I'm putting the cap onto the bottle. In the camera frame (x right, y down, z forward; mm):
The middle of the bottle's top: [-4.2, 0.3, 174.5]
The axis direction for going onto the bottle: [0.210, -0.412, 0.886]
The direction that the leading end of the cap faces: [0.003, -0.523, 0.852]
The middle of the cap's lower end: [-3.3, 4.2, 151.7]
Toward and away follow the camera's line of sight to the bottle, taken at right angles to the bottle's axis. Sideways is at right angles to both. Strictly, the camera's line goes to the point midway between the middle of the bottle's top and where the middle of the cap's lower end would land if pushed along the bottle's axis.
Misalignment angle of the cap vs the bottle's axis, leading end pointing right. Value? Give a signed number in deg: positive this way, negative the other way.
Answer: -14

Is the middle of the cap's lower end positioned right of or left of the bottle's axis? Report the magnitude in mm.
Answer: right, 2.4 mm

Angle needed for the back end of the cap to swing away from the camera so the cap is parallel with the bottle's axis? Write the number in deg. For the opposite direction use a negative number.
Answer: -1

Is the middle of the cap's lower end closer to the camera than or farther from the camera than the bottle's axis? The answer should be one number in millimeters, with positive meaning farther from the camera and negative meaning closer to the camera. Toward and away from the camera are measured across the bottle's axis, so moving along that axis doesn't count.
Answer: -7.9
